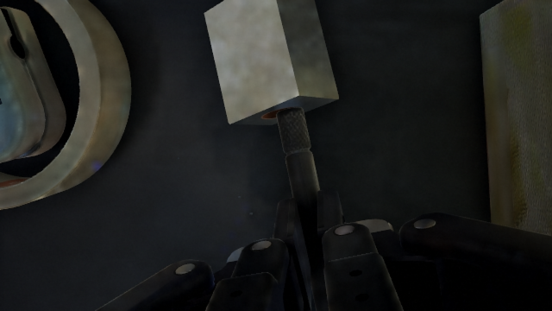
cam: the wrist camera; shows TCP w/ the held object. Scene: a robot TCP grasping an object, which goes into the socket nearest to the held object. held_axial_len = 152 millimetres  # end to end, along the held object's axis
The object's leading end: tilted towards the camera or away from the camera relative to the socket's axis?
Towards

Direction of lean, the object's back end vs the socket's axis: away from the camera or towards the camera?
Away

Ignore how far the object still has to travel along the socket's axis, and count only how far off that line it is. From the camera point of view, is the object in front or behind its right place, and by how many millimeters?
In front, 8.3 mm

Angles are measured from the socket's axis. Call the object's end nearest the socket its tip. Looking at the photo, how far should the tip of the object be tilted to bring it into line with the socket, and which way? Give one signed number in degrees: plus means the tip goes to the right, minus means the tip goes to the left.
-2°

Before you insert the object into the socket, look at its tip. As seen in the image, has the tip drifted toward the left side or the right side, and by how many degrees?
The right side, 2 degrees
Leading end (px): [289, 109]
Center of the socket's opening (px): [281, 113]
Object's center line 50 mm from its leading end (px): [320, 260]
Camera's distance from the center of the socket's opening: 18.0 cm
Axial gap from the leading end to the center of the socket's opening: 1.3 mm
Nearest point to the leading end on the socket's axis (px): [282, 116]
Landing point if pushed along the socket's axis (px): [288, 106]
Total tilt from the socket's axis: 4°
